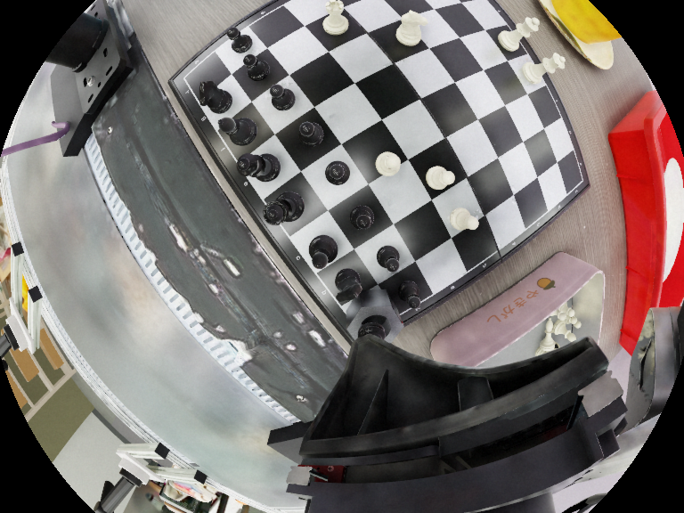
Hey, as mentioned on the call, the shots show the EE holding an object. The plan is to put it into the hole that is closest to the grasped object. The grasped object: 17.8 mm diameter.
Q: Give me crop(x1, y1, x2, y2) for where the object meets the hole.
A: crop(320, 270, 420, 370)
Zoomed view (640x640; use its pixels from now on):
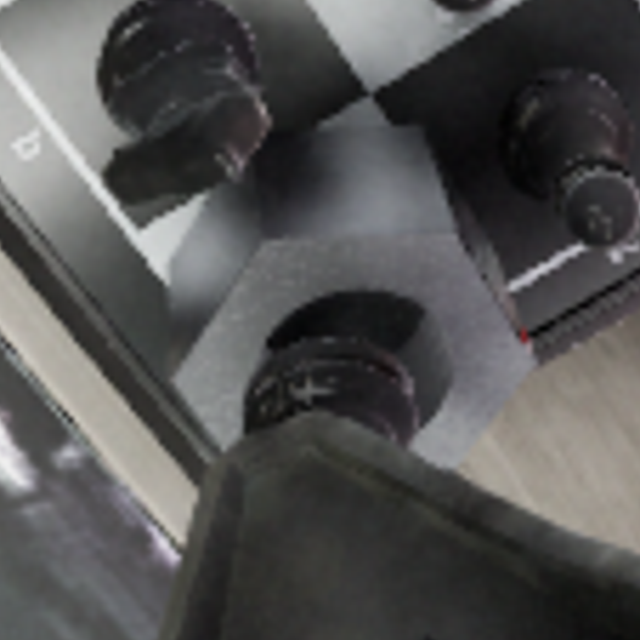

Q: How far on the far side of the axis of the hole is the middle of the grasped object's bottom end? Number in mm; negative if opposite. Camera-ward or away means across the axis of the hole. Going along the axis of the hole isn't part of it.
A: -1

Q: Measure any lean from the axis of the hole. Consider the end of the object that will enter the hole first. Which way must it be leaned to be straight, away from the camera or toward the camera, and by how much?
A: Away from the camera, 12°

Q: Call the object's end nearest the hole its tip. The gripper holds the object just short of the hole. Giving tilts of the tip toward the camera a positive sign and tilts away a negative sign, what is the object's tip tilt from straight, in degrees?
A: +12°
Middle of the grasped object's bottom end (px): (326, 394)
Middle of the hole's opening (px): (355, 375)
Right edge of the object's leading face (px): (410, 381)
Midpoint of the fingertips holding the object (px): (401, 485)
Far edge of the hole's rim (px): (368, 453)
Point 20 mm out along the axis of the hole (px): (377, 492)
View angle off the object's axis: 47°
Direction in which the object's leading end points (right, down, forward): [0.02, -0.49, 0.87]
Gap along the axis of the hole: 4 mm
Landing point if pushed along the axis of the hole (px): (323, 375)
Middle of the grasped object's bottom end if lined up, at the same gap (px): (358, 394)
